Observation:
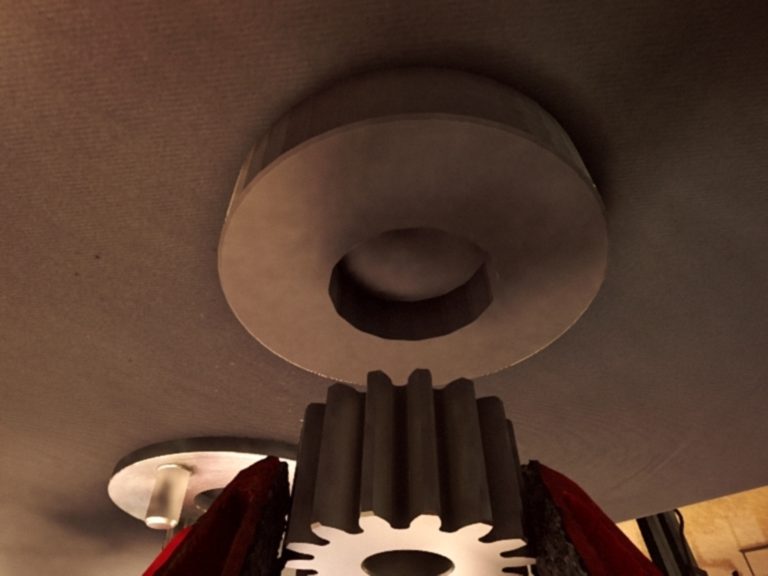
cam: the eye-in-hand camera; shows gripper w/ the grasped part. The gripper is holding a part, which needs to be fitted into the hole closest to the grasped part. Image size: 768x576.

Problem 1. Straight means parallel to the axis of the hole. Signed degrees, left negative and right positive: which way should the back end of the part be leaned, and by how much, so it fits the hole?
+2°

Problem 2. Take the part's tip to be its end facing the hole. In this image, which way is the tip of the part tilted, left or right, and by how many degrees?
Right, 2 degrees

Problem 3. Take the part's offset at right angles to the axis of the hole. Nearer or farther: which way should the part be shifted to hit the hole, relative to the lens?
Farther

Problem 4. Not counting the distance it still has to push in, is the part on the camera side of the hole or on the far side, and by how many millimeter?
On the camera side, 1.3 mm.

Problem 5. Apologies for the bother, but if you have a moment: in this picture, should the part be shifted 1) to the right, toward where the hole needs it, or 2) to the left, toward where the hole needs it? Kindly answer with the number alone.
1

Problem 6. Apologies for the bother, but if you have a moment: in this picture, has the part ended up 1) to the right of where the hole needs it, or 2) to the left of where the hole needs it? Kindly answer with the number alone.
2

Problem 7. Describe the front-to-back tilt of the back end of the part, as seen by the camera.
Leaning toward the camera
